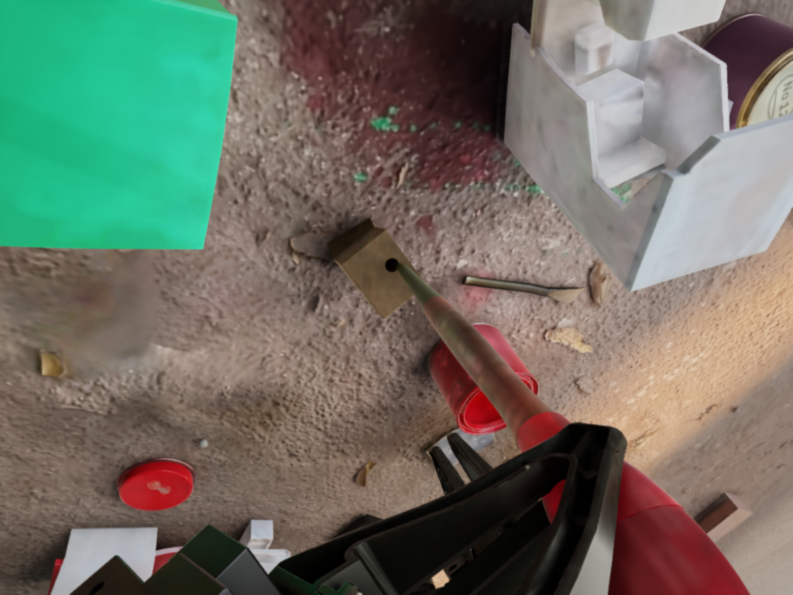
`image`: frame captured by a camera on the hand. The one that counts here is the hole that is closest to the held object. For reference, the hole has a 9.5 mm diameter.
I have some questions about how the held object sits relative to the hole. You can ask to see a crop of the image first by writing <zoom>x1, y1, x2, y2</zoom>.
<zoom>360, 200, 460, 300</zoom>
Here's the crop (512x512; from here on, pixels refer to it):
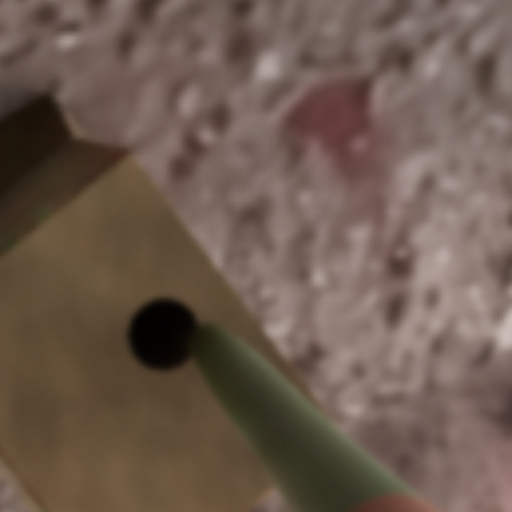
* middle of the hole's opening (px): (163, 334)
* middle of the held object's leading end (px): (202, 335)
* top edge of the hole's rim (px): (163, 298)
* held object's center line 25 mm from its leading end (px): (234, 372)
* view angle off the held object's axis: 14°
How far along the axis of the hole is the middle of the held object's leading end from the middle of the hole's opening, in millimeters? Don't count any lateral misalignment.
Unclear when looking along the axis: about 0 to 29 mm. A side view would settle it.
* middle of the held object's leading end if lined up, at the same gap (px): (170, 337)
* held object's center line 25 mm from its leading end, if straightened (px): (249, 356)
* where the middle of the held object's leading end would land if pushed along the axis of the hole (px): (196, 332)
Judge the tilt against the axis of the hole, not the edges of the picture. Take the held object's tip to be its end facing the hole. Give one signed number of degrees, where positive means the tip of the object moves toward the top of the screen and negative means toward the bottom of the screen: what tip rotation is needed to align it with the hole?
-5
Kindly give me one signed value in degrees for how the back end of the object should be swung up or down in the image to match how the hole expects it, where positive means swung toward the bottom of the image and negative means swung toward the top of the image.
-5°
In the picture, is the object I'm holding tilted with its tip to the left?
No
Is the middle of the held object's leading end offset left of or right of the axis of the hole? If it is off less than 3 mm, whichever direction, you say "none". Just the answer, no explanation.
right
